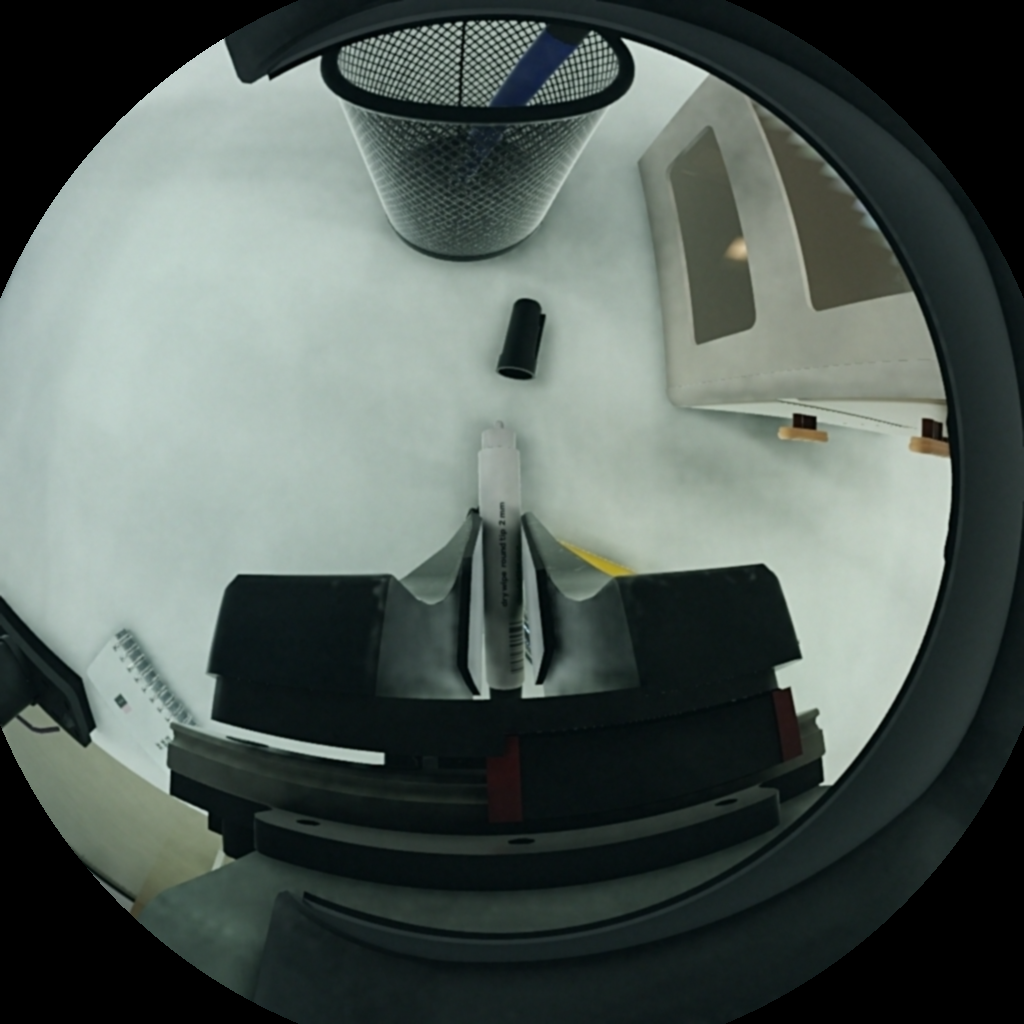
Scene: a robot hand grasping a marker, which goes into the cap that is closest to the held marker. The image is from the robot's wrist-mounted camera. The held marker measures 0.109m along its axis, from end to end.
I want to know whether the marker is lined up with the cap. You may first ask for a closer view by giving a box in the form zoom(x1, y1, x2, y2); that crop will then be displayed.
zoom(350, 340, 590, 580)
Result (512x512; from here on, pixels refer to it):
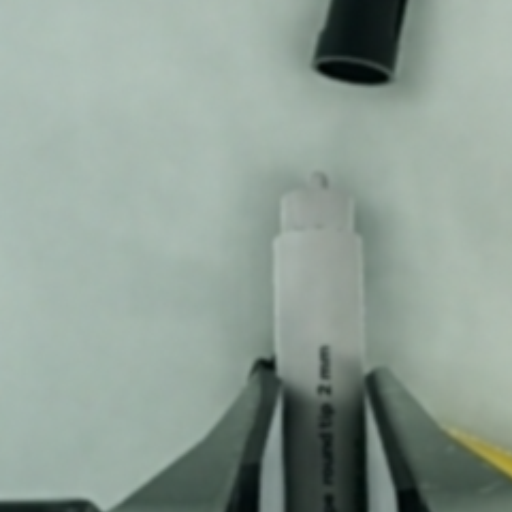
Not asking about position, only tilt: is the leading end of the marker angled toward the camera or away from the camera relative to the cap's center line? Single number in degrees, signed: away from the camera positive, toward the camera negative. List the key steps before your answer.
If it were straight, the marker would be seen about 80° from end-on
It's seen about 70° from end-on
Its tail end leans 80 - 70 = 10° toward the camera, so its leading end points away from the camera
=> 10
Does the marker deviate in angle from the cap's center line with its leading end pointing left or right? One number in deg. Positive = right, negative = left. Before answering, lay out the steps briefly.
Leading end at [317, 171]
50 mm back along its center line: [324, 446]
If it were straight, that would be at [273, 439]
The difference has a component of 50.6 px right
At about 5.57 px/mm, that's 50.6 / 5.57 = 9.1 mm
Its tail end leans asin(9.1 / 50) = 10° that way, so its leading end points left
=> -10
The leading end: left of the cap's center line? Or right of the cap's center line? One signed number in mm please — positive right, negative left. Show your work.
Leading end at [317, 171], cap at [353, 72]
Gap along the axis ≈ 20.6 mm
Pushed straight in, it lands at [336, 67]
Its miss has a component of 17.4 px left
Scale that way ≈ 5.31 px/mm
Offset = 17.4 / 5.31 = 3.3 mm
=> -3.3
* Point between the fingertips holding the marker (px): [319, 363]
